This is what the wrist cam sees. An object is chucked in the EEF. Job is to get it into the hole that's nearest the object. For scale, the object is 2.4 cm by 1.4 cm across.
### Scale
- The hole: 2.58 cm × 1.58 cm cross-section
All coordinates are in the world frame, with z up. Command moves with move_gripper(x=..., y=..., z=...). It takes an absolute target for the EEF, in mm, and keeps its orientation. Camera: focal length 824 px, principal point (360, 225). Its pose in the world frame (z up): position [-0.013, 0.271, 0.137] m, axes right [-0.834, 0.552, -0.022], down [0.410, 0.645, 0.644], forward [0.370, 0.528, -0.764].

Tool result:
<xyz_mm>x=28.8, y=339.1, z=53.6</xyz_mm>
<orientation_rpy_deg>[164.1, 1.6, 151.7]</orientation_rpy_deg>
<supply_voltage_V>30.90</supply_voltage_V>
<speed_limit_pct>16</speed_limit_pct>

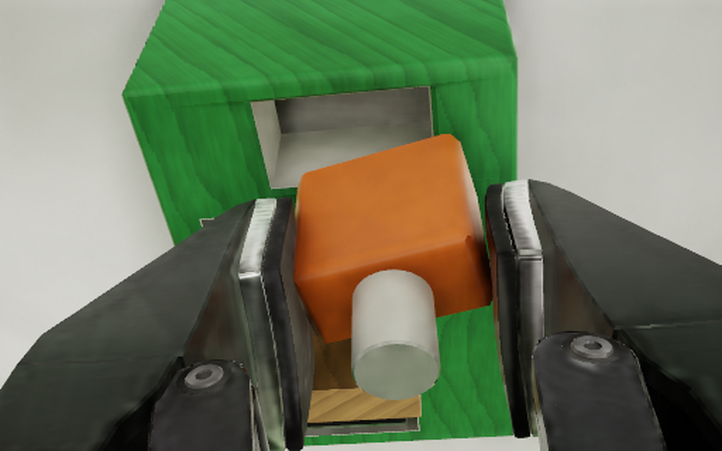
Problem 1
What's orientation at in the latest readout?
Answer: [164.1, 1.6, 151.7]
